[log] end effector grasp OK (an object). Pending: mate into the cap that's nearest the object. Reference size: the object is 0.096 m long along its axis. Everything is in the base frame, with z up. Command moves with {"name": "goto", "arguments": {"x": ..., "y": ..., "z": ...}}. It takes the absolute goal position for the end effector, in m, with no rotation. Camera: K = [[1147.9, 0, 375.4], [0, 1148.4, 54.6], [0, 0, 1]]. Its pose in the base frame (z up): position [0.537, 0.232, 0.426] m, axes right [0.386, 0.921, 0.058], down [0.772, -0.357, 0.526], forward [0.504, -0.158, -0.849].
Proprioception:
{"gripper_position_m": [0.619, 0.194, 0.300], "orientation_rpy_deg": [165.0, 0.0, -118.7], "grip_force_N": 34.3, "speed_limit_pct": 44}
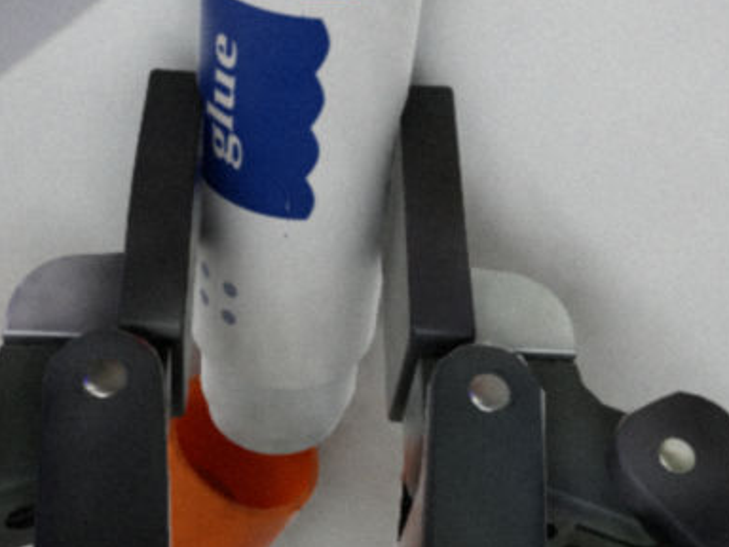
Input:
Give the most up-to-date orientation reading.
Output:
[165.0, 0.0, -118.7]
